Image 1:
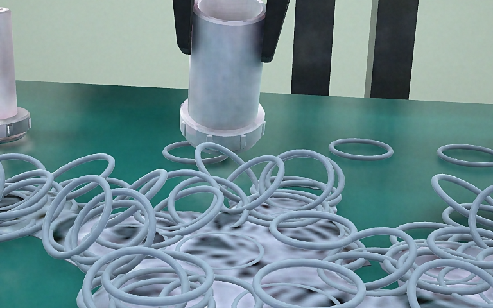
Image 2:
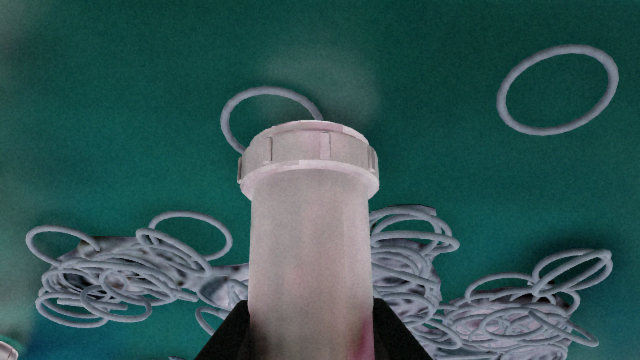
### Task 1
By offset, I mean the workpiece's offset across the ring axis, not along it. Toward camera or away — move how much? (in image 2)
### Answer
1.7 mm away from the camera.
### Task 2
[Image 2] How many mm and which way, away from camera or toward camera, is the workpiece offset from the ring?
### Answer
1.7 mm toward the camera.
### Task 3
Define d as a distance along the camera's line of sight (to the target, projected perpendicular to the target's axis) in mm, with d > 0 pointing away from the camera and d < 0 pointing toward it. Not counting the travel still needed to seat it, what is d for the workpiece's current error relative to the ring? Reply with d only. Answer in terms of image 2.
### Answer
-1.7
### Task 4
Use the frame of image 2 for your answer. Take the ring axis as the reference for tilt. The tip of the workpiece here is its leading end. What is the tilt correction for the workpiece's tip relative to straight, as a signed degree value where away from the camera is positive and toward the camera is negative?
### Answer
+18°
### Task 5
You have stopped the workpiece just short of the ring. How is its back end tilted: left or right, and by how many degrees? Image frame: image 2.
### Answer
Right, 5°
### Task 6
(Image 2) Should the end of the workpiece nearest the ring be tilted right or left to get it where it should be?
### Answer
right
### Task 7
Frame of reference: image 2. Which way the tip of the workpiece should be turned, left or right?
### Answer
It should be turned to the right.
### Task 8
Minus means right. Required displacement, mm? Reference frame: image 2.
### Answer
8.8 mm
